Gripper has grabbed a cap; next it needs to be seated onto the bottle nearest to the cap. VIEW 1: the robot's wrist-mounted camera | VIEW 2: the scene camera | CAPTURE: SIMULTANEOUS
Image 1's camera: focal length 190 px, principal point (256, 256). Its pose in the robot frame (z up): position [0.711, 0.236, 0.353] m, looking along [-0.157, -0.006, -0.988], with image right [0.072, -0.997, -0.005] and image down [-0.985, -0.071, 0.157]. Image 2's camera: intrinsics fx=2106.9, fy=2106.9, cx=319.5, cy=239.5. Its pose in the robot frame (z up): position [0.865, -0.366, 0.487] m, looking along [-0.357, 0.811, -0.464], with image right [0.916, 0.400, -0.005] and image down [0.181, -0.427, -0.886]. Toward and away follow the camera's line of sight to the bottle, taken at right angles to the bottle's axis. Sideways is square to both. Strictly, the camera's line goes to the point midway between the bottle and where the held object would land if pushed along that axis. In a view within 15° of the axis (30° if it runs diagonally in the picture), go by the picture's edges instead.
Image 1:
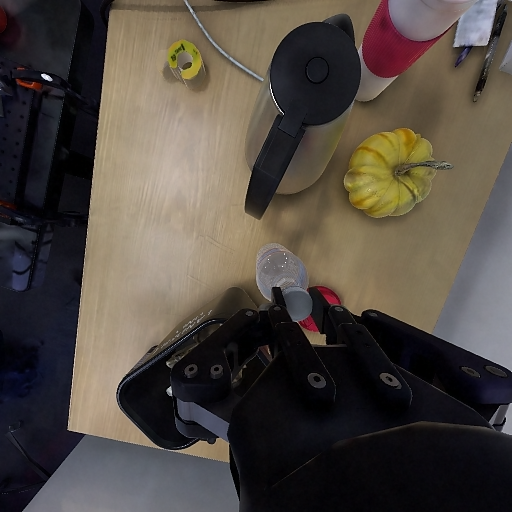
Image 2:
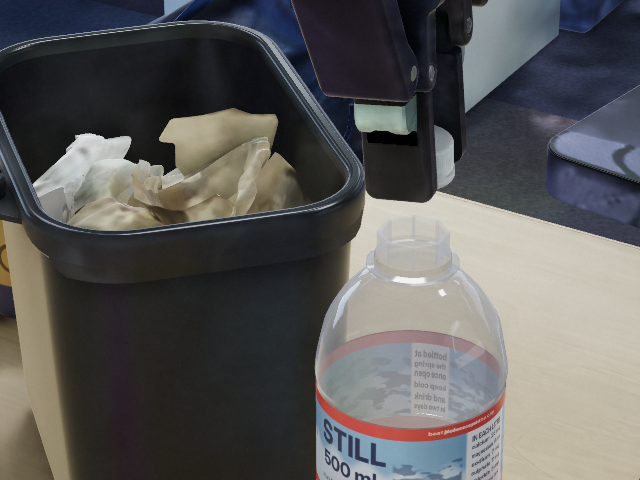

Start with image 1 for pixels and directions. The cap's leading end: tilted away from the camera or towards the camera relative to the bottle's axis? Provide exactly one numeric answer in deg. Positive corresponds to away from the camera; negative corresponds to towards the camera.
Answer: 0.6

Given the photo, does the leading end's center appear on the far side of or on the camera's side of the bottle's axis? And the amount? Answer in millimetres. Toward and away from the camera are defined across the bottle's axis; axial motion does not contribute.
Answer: far side, 1.7 mm
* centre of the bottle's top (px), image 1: (288, 291)
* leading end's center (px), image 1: (293, 300)
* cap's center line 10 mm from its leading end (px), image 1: (295, 305)
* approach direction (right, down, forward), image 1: [0.01, -0.16, 0.99]
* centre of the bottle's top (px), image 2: (413, 231)
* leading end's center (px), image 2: (409, 173)
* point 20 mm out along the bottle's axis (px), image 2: (414, 175)
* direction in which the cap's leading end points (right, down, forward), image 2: [-0.01, 0.88, 0.47]
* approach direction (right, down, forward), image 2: [0.01, 0.89, 0.46]
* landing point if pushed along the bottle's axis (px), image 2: (408, 232)
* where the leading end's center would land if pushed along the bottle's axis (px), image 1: (289, 292)
